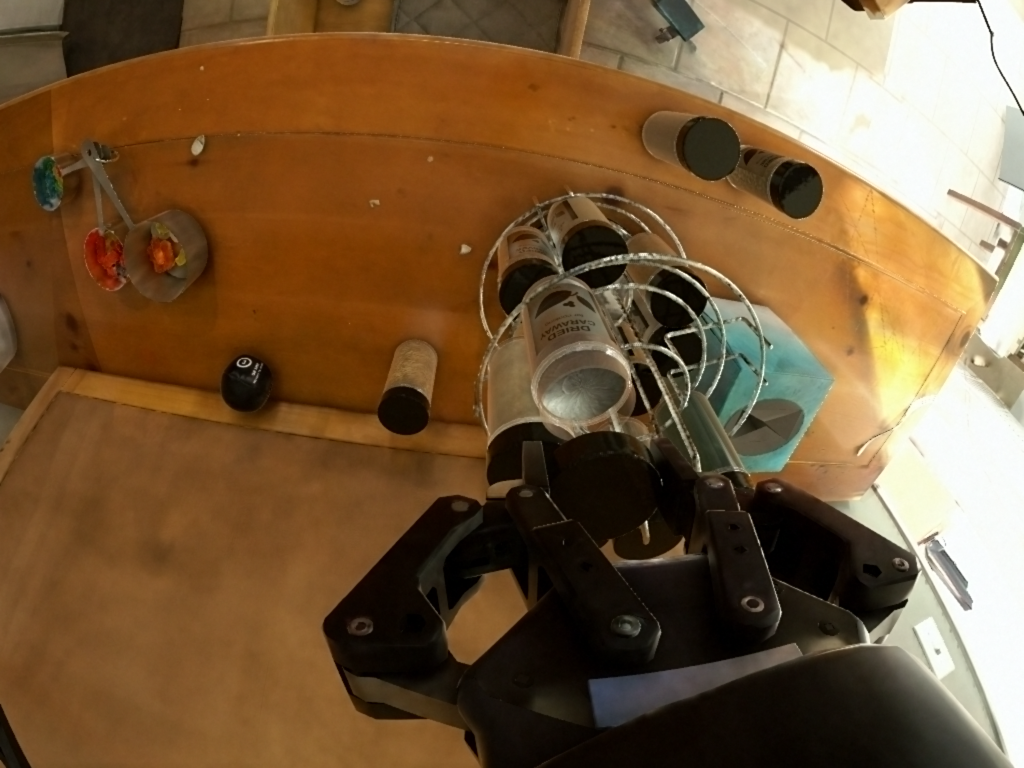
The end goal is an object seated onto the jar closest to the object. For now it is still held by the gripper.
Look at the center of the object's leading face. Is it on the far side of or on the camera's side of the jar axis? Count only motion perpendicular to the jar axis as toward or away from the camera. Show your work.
Leading end at (597, 478), jar at (588, 406)
Gap along the axis ≈ 28.8 mm
Pushed straight on, it lands at (585, 427)
Its miss has a component of 19.1 px away from the camera
Scale that way ≈ 1.79 px/mm
Offset = 19.1 / 1.79 = 10.7 mm
=> Far side

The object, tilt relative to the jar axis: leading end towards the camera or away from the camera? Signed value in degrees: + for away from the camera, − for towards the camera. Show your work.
If it were straight, the object would be seen about 50° from end-on
It's seen about 43° from end-on
Its tail end leans 50 - 43 = 7° towards the camera, so its leading end points away from the camera
=> +7

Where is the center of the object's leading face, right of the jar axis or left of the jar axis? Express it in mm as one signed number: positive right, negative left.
-3.6

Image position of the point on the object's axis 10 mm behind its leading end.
(602, 496)

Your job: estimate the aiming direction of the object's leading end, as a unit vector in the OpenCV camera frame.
[-0.01, -0.48, 0.88]

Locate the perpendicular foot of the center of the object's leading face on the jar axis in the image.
(602, 457)

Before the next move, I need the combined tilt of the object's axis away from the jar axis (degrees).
8°
